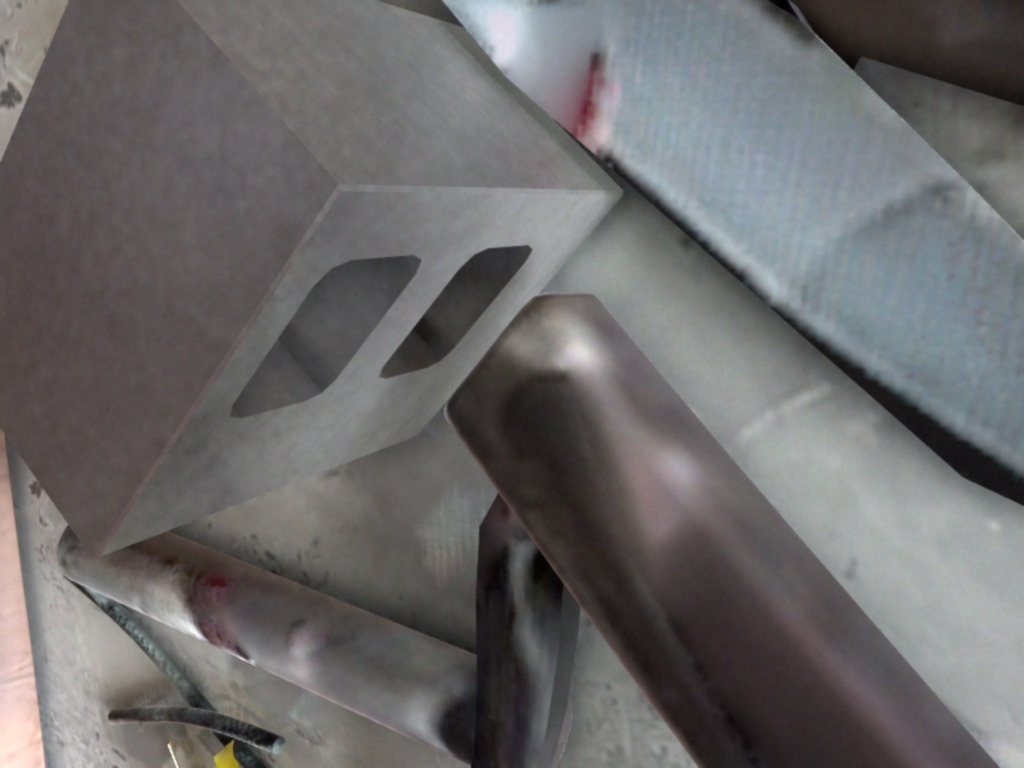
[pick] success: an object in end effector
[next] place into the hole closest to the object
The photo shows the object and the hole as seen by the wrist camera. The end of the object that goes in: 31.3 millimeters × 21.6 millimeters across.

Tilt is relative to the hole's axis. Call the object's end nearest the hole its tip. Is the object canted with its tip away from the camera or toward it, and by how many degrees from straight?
Tip away from the camera, 7°

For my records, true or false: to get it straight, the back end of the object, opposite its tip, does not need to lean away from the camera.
False

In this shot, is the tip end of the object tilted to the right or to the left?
It's tilted to the right.

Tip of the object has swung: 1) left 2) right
2

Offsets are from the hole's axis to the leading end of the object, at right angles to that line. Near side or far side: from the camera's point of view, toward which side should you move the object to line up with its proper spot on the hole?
Far side

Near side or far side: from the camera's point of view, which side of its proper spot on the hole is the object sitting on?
Near side

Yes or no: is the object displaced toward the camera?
Yes

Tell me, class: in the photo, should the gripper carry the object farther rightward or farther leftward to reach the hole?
It should carry it farther leftward.
